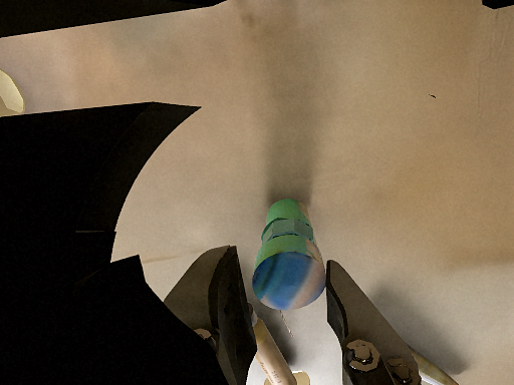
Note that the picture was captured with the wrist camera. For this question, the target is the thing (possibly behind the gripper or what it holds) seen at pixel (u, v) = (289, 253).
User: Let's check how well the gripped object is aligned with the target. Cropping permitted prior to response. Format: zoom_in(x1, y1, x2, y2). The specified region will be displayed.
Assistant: zoom_in(230, 180, 360, 310)
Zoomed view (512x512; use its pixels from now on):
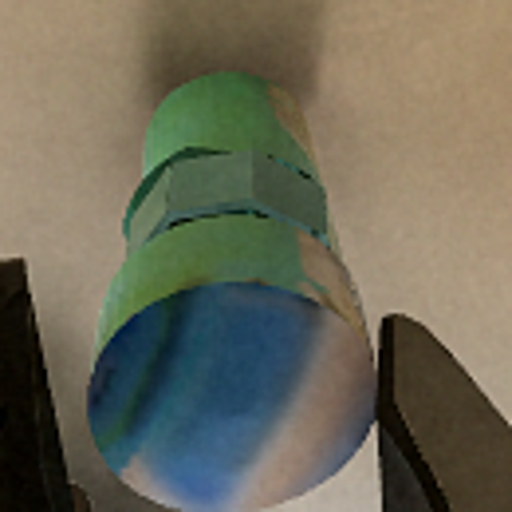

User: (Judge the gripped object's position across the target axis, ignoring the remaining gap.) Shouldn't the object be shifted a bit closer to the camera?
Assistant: No

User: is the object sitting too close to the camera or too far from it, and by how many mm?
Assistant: too close to the camera, 4 mm

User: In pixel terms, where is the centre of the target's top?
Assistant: (233, 289)

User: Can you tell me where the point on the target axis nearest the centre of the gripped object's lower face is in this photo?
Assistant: (232, 360)

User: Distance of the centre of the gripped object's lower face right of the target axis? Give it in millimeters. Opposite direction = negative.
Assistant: -1

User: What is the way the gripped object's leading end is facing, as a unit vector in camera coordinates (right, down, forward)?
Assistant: [0.11, -0.42, 0.90]

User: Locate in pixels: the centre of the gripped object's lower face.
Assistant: (228, 331)

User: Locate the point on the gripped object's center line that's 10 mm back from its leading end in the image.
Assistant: (226, 389)

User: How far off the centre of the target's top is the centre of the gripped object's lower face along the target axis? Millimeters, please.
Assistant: 12 mm

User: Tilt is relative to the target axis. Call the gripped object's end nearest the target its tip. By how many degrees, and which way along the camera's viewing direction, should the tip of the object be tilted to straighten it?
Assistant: 6° toward the camera

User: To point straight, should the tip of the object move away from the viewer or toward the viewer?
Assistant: toward

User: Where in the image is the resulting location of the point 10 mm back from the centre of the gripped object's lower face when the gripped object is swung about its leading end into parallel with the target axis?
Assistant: (226, 395)

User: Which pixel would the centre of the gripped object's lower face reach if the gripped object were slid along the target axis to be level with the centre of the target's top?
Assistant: (230, 261)

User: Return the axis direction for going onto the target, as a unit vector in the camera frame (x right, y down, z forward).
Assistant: [0.10, -0.51, 0.86]
